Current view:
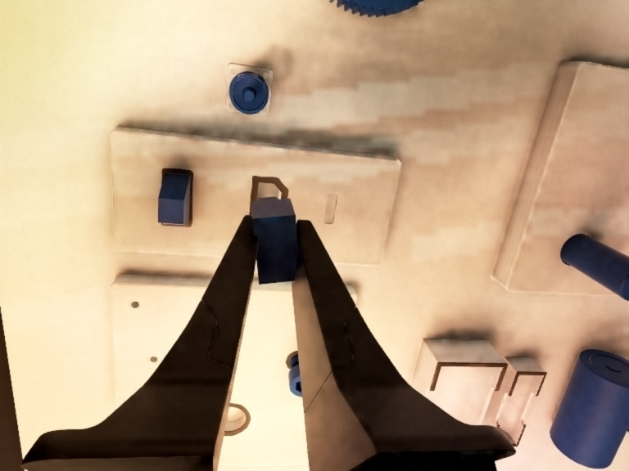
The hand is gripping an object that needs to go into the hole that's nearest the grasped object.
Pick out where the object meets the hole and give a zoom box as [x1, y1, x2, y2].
[200, 130, 340, 270]
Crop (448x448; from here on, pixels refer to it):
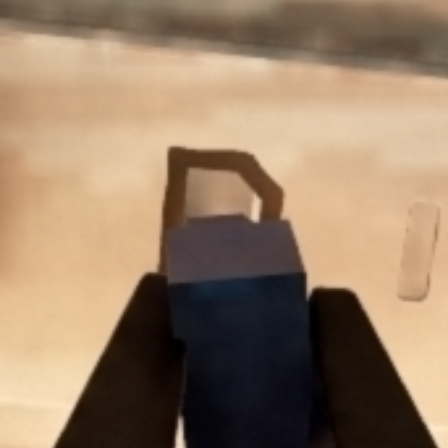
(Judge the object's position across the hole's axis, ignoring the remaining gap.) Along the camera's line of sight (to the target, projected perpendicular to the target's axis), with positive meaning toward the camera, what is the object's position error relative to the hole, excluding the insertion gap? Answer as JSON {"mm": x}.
{"mm": 5.5}
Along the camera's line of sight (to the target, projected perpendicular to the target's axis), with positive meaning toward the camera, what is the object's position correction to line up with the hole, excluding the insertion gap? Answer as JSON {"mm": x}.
{"mm": -5.5}
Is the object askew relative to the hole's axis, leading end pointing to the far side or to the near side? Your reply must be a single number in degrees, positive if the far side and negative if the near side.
0
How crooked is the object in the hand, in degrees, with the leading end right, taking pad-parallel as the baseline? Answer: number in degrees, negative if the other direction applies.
0
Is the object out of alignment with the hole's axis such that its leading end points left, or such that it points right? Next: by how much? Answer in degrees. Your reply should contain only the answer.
0°
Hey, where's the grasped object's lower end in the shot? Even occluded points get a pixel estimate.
(230, 287)
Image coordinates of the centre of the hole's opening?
(219, 238)
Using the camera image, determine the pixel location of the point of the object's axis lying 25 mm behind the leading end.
(245, 380)
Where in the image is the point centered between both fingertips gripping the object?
(229, 311)
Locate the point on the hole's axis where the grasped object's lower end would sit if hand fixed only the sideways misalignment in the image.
(234, 335)
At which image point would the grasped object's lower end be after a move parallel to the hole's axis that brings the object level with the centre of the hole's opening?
(216, 198)
